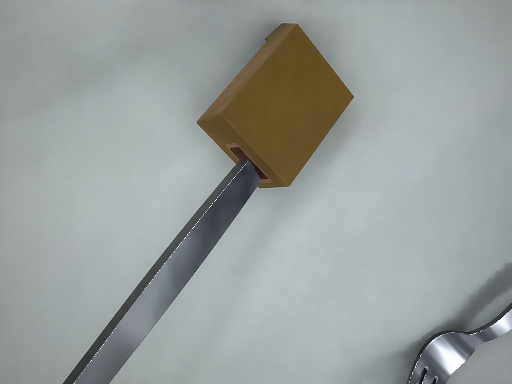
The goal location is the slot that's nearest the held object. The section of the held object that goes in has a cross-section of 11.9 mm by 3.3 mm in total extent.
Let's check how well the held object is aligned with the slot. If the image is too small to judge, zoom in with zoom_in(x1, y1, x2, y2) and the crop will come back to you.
zoom_in(130, 100, 330, 300)
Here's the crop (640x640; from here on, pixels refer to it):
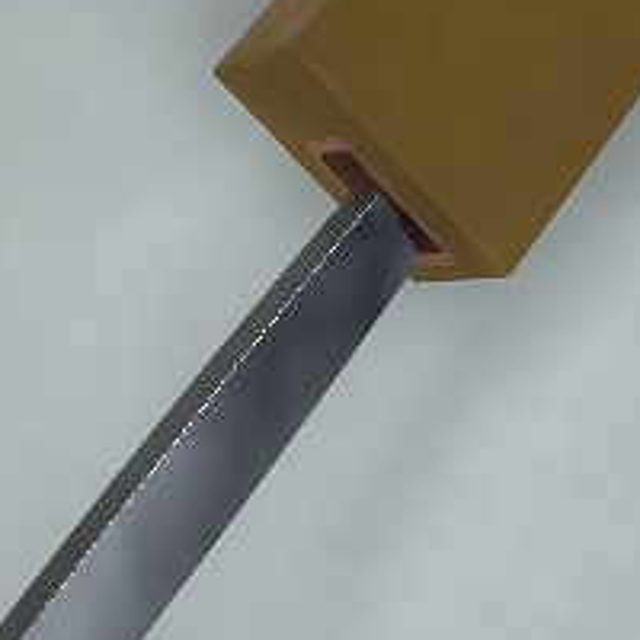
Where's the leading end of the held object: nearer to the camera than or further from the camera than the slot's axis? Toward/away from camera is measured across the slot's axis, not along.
Nearer
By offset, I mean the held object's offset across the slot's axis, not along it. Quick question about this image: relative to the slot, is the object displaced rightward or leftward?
It's displaced rightward.
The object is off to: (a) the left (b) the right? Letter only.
b
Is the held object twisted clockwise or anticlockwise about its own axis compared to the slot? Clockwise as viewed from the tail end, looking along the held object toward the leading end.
Clockwise
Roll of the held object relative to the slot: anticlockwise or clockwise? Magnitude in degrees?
Clockwise, 24 deg
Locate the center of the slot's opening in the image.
(380, 203)
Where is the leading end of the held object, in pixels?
(389, 221)
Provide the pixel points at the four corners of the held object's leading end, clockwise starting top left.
(356, 182), (381, 189), (422, 259), (398, 252)
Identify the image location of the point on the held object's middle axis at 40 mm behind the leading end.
(127, 561)
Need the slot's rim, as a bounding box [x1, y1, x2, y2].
[316, 148, 444, 255]
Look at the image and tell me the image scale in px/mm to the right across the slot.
9.8
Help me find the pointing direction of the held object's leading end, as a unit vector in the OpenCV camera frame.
[0.56, -0.74, 0.37]
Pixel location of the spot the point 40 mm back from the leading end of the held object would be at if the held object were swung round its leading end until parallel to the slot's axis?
(126, 561)
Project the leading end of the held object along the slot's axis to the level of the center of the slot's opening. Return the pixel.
(420, 182)
